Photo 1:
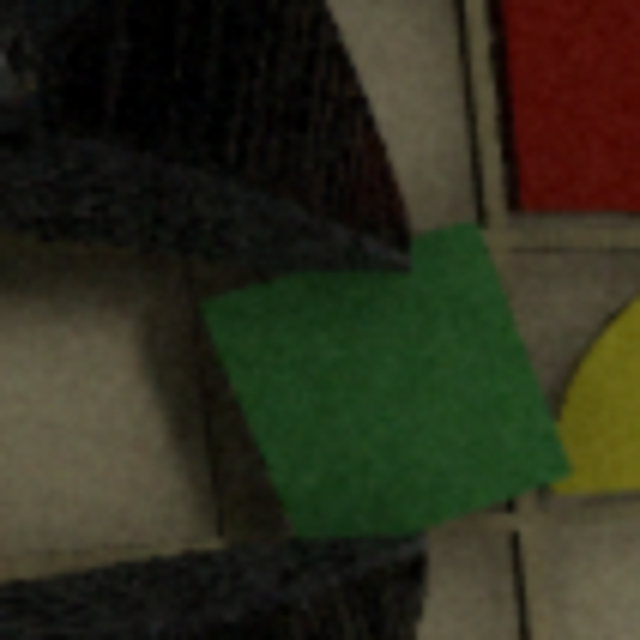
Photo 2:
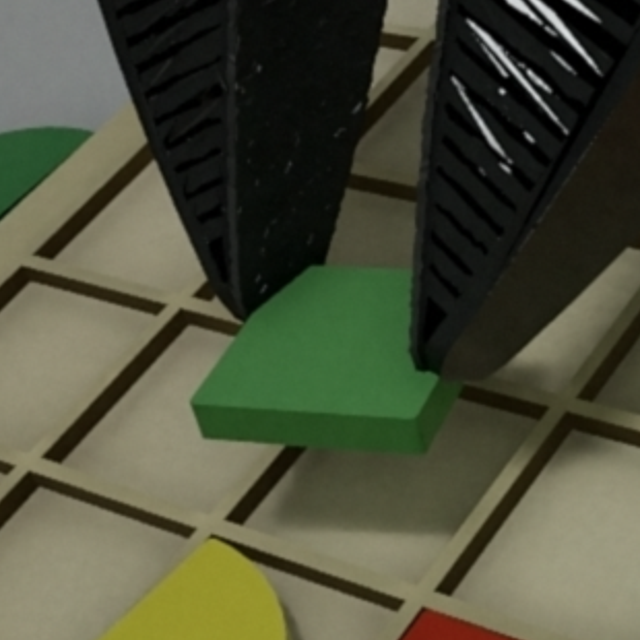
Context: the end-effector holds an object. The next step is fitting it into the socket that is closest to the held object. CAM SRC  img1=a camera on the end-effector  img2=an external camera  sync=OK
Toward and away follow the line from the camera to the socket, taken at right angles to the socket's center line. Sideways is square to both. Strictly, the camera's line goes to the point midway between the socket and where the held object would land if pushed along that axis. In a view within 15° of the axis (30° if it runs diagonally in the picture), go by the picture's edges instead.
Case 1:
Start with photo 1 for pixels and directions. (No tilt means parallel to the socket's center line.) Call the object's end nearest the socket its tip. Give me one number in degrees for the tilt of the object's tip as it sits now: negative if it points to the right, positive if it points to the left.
-9°

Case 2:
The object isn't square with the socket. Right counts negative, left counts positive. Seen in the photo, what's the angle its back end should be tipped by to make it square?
-9°

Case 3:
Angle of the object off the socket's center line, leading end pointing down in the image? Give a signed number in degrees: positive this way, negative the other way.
-1

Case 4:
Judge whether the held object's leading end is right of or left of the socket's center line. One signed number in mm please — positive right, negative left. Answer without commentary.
-2.0

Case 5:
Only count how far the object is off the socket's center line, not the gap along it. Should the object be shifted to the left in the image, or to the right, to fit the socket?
It should be shifted to the right.

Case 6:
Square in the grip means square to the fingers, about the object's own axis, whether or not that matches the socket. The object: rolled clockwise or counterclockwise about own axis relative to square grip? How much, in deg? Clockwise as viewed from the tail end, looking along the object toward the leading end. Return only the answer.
18 degrees counterclockwise

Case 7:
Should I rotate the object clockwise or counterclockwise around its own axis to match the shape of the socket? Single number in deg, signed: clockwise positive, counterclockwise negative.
+16

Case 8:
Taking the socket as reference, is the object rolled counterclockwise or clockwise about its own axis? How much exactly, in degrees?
16 degrees counterclockwise
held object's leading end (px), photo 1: [387, 393]
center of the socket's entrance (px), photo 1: [372, 388]
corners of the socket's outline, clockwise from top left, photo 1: [211, 252], [491, 248], [517, 512], [244, 537]
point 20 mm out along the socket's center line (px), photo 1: [429, 382]
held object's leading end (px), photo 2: [357, 371]
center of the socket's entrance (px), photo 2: [387, 463]
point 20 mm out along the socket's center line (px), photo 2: [330, 338]
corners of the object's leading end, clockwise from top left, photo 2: [298, 298], [506, 308], [424, 455], [199, 438]
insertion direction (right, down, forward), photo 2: [0.22, 0.70, 0.67]
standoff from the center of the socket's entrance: 12.8 mm
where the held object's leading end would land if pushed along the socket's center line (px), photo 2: [392, 449]
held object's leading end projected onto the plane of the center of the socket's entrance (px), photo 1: [352, 397]
